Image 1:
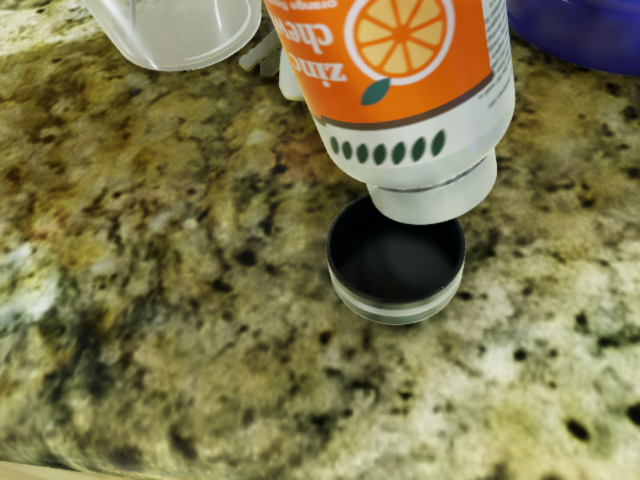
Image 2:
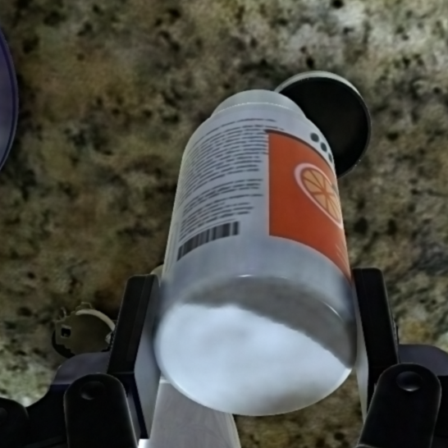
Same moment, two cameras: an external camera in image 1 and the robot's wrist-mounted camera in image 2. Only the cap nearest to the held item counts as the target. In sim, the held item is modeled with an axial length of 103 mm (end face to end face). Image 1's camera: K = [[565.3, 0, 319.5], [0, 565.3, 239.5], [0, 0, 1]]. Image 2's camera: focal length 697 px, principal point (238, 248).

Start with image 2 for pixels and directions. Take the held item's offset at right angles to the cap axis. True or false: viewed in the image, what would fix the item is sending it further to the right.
True

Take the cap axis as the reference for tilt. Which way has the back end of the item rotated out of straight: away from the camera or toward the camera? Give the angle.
Away from the camera, 14°

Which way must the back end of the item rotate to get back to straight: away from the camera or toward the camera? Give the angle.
Toward the camera, 14°
